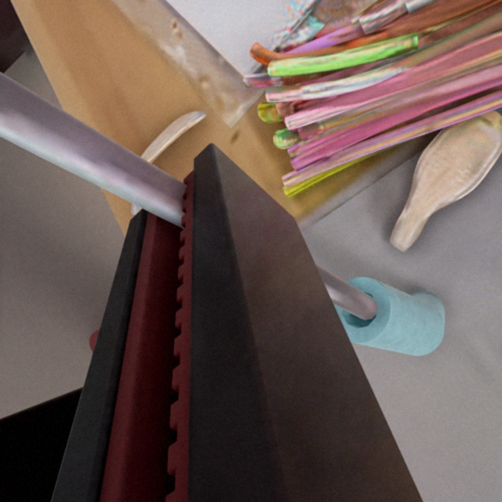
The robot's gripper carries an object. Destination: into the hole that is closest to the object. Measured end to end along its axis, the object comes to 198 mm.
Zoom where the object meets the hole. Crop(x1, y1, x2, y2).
crop(270, 240, 420, 390)
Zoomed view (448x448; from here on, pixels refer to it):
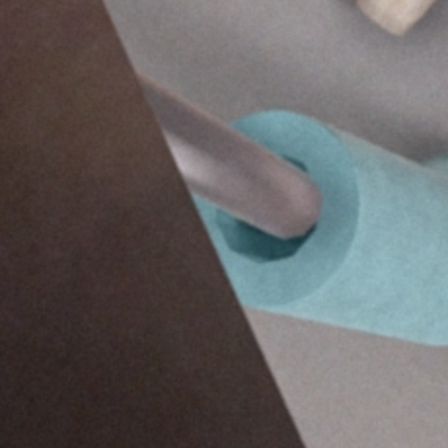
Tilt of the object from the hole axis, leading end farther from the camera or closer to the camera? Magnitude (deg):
Farther, 2°
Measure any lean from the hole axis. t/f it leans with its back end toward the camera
true
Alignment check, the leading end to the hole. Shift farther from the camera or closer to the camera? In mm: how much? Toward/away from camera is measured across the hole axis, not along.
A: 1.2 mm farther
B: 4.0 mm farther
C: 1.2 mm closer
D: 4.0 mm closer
B
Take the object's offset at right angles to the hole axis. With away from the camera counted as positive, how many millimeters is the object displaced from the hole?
-4.0 mm
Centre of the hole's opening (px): [266, 206]
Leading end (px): [289, 204]
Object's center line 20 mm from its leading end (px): [192, 150]
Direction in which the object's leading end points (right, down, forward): [0.61, 0.33, 0.72]
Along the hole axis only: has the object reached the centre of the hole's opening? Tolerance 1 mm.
No
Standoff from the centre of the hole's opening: 3.0 mm
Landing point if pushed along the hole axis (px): [303, 208]
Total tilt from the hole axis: 5°
